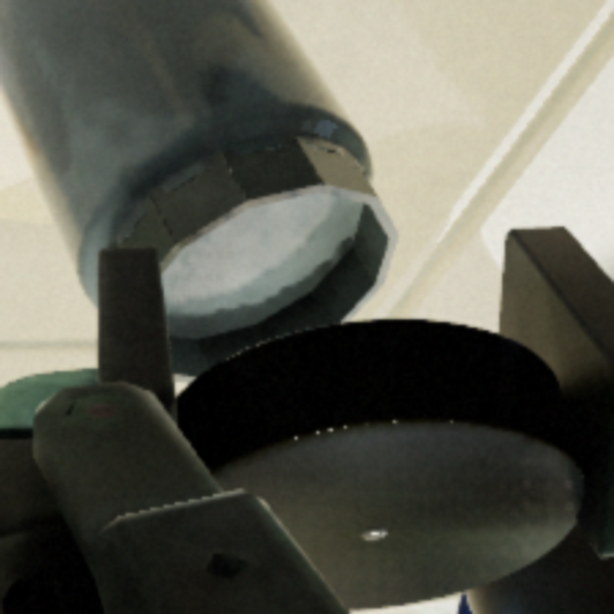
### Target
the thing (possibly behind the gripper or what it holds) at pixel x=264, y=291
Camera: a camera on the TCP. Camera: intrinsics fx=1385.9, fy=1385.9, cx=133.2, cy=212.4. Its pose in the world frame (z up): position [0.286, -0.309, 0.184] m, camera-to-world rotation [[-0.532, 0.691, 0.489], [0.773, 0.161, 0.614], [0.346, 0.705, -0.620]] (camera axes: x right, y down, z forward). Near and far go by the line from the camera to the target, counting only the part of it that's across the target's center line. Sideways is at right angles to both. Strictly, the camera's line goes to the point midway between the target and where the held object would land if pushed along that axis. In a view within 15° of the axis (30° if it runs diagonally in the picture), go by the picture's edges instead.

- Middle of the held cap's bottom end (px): [356, 428]
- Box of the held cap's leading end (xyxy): [156, 316, 560, 517]
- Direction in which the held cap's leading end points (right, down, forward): [-0.04, -0.79, 0.62]
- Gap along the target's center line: 28 mm
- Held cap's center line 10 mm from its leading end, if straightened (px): [399, 504]
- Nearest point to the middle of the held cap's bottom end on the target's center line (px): [363, 472]
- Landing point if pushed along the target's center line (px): [253, 242]
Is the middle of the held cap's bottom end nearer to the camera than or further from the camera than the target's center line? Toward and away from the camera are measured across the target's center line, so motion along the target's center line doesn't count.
Nearer
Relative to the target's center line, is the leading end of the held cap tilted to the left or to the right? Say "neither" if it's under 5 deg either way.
Right
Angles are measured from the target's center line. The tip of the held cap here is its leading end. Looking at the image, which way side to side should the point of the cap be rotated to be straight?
Left
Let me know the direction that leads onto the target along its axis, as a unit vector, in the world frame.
[0.00, 0.00, -1.00]
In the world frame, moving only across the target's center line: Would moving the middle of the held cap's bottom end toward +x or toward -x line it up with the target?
+x
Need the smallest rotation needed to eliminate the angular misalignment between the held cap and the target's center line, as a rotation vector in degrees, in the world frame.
[-13, -13, 0]
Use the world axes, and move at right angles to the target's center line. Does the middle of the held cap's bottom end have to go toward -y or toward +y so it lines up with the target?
+y
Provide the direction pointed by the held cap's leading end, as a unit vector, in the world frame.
[-0.22, 0.22, -0.95]
